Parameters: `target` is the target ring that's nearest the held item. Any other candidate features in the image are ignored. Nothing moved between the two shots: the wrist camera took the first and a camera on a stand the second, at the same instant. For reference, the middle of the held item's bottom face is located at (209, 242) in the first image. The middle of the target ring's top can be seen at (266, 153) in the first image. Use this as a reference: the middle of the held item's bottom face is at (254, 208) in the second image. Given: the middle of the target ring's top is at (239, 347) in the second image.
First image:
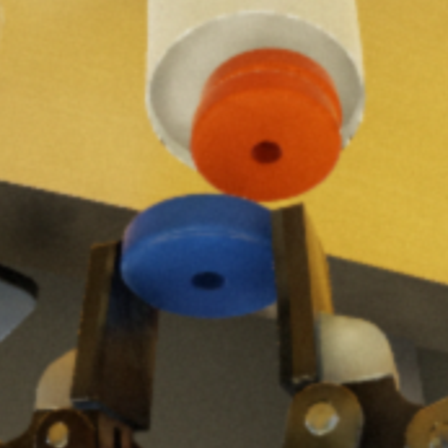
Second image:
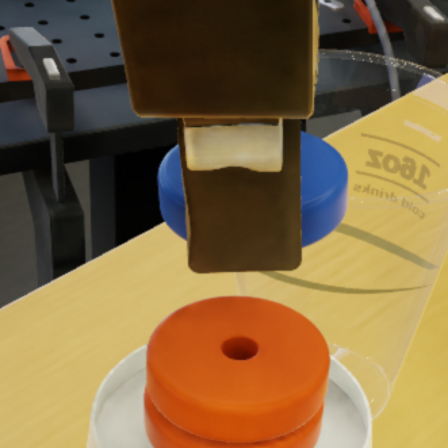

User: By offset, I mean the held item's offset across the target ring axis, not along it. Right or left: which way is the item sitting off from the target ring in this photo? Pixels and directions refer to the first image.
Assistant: left
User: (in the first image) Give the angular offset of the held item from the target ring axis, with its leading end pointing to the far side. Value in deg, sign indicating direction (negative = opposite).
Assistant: -5
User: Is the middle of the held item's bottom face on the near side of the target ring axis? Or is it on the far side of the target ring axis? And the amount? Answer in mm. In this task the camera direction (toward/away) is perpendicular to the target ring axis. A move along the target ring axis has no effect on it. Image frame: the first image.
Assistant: 3.4 mm to the far side
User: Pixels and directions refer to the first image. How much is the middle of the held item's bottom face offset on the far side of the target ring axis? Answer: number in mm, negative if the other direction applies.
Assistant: 3.4
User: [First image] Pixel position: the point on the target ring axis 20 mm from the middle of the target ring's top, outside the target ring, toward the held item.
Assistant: (269, 214)
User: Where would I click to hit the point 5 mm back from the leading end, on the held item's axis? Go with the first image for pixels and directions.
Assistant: (208, 262)
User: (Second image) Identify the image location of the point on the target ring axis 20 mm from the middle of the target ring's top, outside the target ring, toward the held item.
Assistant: (245, 268)
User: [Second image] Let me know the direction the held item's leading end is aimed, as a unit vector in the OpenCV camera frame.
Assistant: [-0.05, 0.82, 0.58]
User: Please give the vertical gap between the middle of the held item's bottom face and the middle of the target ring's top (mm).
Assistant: 25.1
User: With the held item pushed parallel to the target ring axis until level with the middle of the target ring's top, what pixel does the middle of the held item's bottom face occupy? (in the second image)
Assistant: (248, 306)
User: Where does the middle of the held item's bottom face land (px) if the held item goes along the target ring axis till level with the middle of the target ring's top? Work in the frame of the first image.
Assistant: (212, 163)
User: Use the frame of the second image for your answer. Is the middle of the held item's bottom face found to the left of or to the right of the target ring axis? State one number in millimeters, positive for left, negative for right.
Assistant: -1.1
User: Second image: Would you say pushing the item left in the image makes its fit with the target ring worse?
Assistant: No
